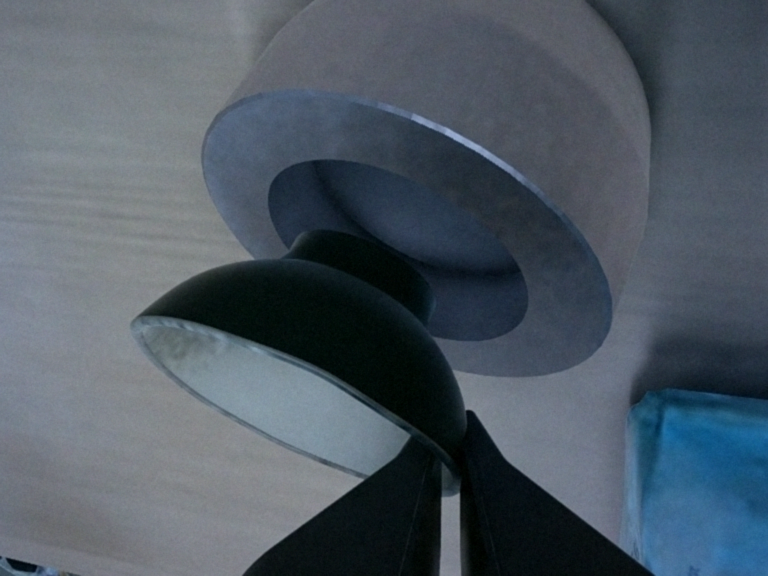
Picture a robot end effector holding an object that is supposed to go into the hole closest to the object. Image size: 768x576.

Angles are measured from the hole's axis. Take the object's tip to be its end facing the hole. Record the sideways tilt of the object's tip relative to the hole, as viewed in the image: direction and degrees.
Left, 2°
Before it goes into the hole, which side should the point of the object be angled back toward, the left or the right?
It should be angled back toward the right.
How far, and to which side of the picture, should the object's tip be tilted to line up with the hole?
2° to the right
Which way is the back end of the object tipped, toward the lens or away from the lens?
Away from the lens
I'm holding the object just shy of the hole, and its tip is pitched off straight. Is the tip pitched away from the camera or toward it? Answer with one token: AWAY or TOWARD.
TOWARD
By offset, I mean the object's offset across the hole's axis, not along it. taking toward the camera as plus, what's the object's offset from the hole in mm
+5 mm
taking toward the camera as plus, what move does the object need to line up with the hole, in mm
-5 mm
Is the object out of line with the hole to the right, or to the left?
left
